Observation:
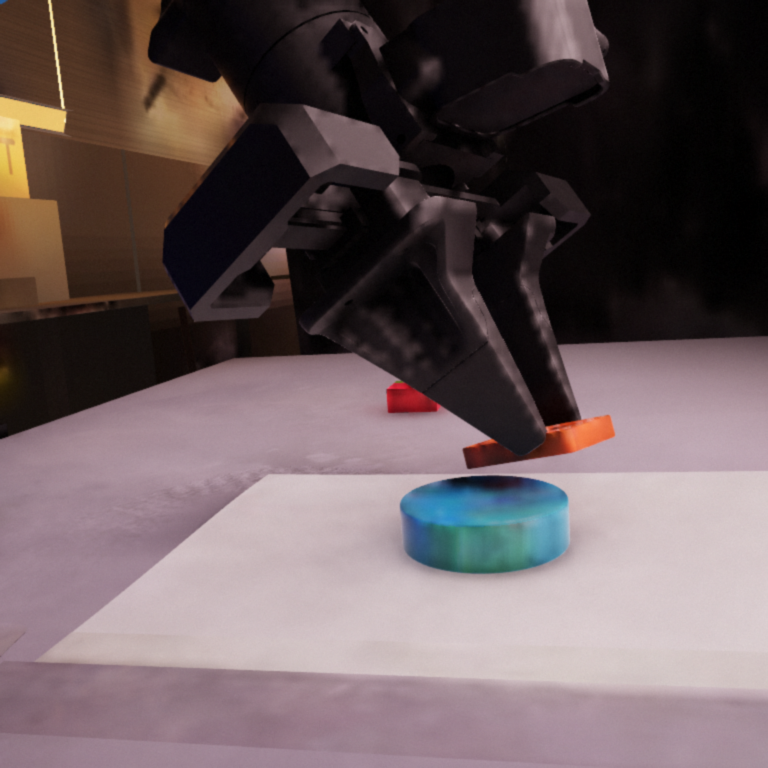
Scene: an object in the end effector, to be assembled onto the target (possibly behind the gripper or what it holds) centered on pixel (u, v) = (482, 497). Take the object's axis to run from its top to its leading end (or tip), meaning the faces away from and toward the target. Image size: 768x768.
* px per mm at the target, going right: 3.3
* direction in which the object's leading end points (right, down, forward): [0.24, 0.97, -0.04]

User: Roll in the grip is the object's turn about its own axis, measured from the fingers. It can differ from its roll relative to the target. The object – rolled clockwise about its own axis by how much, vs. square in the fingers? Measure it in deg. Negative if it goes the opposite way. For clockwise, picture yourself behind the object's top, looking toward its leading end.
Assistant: 13
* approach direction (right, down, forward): [0.07, 0.99, 0.16]

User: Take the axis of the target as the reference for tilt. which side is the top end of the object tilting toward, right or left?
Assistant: left

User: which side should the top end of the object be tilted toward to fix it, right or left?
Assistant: right
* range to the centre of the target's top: 25.1 cm

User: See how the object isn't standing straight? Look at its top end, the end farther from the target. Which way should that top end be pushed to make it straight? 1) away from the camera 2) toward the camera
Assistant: 2
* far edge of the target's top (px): (484, 474)

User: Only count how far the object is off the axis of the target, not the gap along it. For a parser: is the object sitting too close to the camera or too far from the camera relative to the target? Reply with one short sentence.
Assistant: It is too far from the camera.

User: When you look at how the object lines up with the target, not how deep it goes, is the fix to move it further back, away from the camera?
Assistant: No
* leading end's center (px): (539, 453)
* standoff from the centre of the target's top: 10 mm
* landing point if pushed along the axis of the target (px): (540, 482)
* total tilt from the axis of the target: 15°
